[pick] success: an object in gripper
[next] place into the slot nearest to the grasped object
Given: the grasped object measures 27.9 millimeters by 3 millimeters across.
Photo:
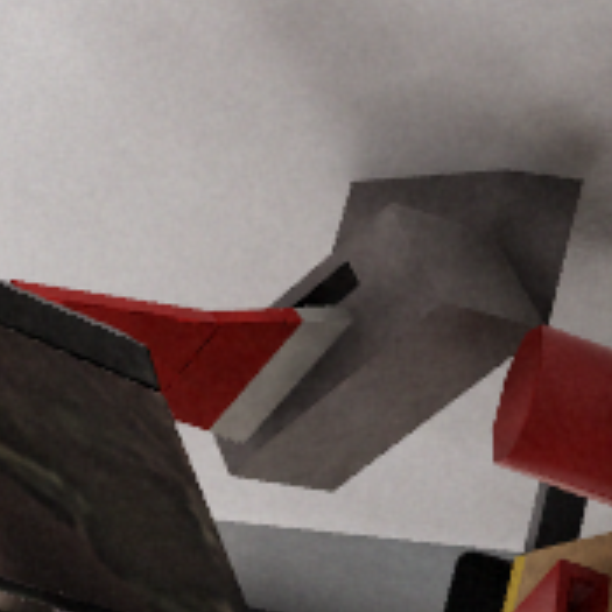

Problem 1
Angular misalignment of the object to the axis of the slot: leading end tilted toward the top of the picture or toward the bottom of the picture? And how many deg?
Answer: 3° up
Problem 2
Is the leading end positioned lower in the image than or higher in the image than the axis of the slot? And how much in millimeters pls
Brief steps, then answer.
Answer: Leading end at (293, 375), slot at (289, 326)
Gap along the axis ≈ 1.0 mm
Pushed straight in, it lands at (297, 376)
Its miss has a component of 46.9 px toward the bottom of the picture
Scale that way ≈ 6.46 px/mm
Offset = 46.9 / 6.46 = 7.3 mm
So: 7.3 mm lower
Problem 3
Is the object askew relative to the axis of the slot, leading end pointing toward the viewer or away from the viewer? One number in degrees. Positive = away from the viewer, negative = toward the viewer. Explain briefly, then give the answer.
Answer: Leading end at (293, 375)
30 mm back along its center line: (177, 361)
If it were straight, that would be at (158, 346)
The difference has a component of 20.0 px toward the viewer
At about 5.0 px/mm, that's 20.0 / 5.0 = 4.0 mm
Its rear end leans asin(4.0 / 30) = 8° that way, so its leading end points away from the viewer
So: +8
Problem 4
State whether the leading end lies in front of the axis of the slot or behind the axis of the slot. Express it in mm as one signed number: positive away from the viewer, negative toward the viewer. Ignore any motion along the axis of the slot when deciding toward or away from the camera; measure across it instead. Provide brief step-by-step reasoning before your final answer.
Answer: Leading end at (293, 375), slot at (289, 326)
Gap along the axis ≈ 1.0 mm
Pushed straight in, it lands at (297, 376)
Its miss has a component of 16.7 px toward the viewer
Scale that way ≈ 4.96 px/mm
Offset = 16.7 / 4.96 = 3.4 mm
So: -3.4
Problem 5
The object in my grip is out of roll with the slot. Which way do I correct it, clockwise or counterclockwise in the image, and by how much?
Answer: Clockwise, by 11°.
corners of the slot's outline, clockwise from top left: (222, 365), (347, 259), (360, 284), (232, 390)
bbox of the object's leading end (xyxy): [233, 304, 355, 444]
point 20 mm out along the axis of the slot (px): (202, 306)
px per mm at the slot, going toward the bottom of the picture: 6.4
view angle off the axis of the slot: 41°
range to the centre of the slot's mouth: 28.4 cm
